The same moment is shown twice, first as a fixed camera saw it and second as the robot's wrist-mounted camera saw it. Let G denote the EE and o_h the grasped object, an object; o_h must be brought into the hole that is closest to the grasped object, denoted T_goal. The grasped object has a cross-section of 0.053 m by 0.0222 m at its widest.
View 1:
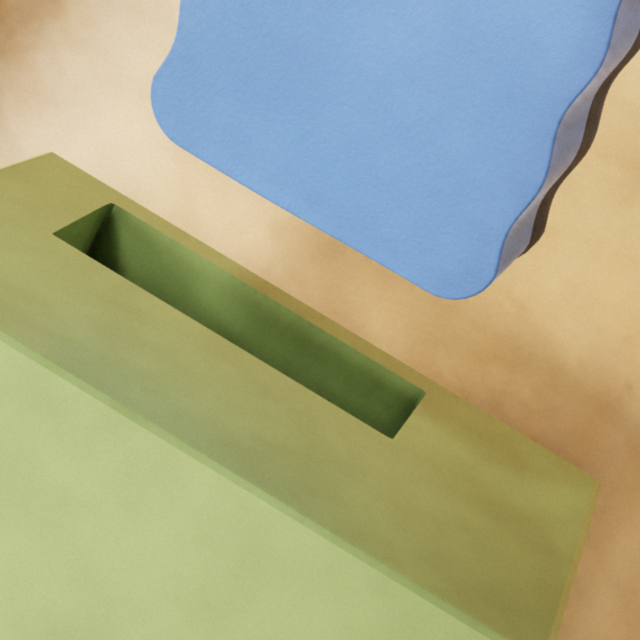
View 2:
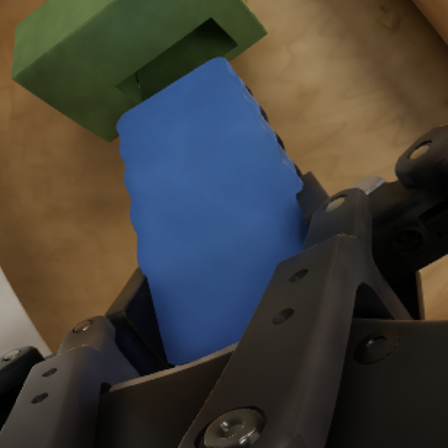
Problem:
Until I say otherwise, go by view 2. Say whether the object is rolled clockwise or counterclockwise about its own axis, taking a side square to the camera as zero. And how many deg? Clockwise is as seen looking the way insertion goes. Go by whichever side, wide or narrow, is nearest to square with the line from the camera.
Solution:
Counterclockwise, 17 degrees

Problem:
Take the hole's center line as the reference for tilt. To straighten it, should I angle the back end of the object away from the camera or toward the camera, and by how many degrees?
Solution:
Away from the camera, 10 degrees

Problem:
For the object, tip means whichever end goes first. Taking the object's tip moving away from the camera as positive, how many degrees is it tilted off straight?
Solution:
10°

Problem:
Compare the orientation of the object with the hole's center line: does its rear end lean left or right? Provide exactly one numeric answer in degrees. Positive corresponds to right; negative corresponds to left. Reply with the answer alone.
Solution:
-1

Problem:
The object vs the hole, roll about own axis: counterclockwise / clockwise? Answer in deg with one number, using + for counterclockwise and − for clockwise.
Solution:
-6

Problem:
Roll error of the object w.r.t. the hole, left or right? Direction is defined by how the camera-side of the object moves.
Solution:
Right
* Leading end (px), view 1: (330, 199)
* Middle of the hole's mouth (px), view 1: (244, 314)
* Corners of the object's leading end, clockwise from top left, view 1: (147, 131), (224, 97), (505, 263), (451, 313)
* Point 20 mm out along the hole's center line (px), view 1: (309, 192)
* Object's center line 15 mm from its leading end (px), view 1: (374, 101)
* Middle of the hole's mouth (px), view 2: (177, 66)
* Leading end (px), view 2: (181, 101)
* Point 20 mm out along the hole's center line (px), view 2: (189, 97)
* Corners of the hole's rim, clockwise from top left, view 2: (114, 86), (212, 15), (238, 44), (145, 109)
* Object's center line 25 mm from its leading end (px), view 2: (196, 141)
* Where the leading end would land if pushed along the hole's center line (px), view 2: (169, 68)
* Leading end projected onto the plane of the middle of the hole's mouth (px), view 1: (261, 329)
